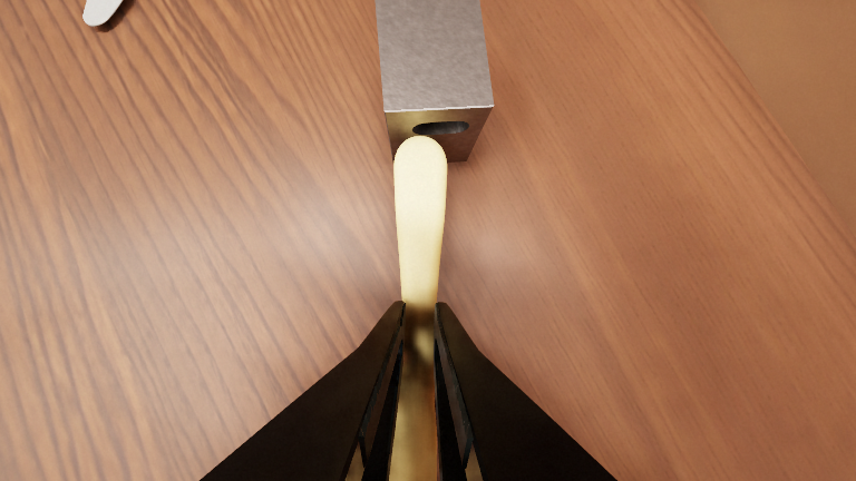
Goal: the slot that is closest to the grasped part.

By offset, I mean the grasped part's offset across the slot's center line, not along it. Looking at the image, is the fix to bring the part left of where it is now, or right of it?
The fix is to bring it right.

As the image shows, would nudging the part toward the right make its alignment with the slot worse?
No

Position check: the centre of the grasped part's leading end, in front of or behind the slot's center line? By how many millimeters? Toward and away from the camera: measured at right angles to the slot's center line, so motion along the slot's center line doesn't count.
Behind, 4.7 mm

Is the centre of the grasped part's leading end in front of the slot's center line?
No

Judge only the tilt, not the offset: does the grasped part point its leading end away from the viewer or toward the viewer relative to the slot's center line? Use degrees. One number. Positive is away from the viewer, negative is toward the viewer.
+1

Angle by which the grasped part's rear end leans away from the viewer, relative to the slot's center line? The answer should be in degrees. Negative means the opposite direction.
-1
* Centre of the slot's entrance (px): [440, 128]
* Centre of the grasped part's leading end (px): [420, 137]
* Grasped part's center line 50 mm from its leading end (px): [420, 254]
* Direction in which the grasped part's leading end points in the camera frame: [0.00, -0.99, 0.12]
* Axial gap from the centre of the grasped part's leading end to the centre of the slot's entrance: 0.2 mm
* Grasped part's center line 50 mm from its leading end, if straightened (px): [432, 253]
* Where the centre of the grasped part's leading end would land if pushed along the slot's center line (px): [420, 136]
